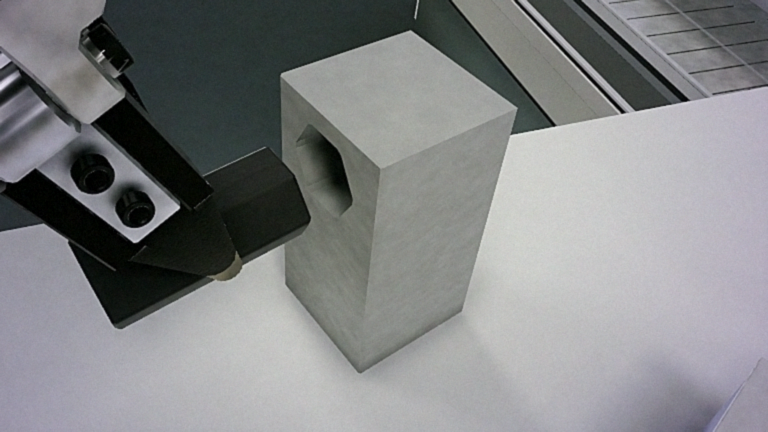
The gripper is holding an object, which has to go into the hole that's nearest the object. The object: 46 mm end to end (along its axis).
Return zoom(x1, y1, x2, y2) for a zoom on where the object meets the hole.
zoom(40, 0, 430, 390)
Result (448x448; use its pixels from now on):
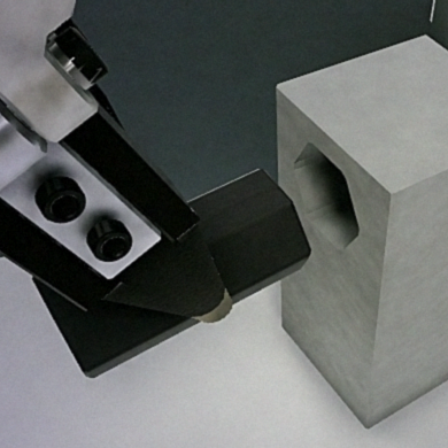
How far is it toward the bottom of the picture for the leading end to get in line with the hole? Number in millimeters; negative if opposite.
-0.4
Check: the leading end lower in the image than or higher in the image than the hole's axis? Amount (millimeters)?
0.4 mm lower
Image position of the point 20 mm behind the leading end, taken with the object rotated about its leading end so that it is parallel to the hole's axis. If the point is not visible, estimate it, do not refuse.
(192, 257)
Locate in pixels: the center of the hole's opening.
(325, 198)
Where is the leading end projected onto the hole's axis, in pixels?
(283, 216)
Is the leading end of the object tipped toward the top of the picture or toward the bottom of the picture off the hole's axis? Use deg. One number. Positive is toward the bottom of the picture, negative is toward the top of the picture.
-3
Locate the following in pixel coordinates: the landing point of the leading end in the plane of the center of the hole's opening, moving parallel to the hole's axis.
(326, 199)
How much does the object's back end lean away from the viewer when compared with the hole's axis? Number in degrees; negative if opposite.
6
